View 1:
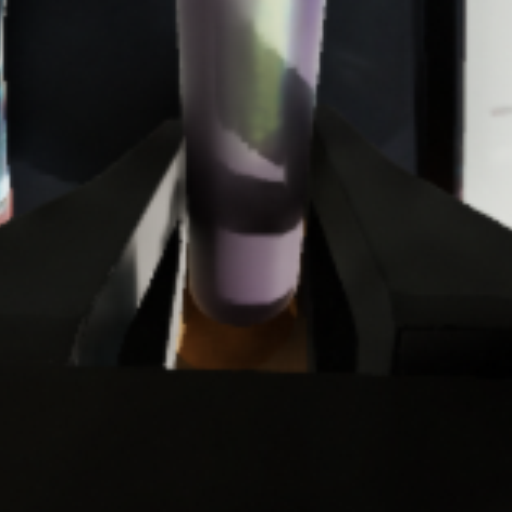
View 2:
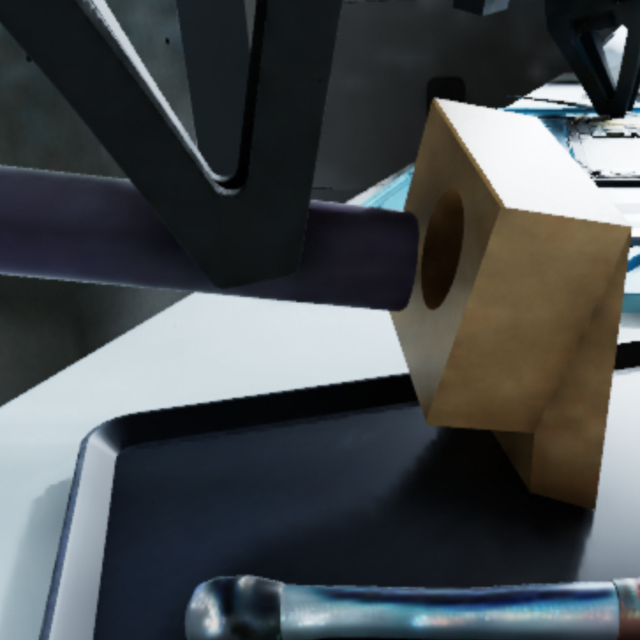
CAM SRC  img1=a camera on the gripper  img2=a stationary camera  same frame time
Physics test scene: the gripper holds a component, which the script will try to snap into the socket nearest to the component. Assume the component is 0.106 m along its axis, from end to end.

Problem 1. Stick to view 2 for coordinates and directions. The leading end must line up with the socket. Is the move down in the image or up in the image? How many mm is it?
up, 2.8 mm
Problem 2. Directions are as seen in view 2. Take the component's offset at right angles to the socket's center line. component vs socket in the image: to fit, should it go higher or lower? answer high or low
high
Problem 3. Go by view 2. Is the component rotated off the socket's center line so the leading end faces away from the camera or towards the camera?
towards
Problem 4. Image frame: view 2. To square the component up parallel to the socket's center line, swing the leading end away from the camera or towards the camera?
away
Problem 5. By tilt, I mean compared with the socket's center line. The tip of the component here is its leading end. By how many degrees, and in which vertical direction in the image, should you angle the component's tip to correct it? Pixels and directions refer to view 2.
1.9° down
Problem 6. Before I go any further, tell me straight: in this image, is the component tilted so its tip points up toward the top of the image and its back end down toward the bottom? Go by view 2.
Yes
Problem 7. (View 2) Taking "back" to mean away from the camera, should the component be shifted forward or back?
forward
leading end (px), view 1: (241, 280)
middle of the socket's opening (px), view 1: (229, 312)
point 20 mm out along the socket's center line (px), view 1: (214, 250)
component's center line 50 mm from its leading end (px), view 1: (247, 67)
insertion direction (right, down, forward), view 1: [0.07, 0.54, 0.84]
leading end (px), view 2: (409, 263)
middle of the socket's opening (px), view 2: (441, 251)
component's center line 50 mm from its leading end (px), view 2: (125, 236)
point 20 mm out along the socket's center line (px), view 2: (331, 236)
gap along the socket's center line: 4.6 mm
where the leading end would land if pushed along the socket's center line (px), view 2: (433, 266)
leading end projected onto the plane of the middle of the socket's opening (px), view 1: (244, 294)
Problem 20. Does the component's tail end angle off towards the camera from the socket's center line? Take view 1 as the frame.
no
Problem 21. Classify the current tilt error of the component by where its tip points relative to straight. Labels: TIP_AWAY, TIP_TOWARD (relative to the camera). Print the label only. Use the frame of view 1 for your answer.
TIP_TOWARD
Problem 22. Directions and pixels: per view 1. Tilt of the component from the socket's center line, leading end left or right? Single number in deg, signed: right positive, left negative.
-7.4
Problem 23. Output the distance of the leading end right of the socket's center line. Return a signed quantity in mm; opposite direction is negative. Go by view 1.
+3.0
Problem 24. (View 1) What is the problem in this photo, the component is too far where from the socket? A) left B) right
B
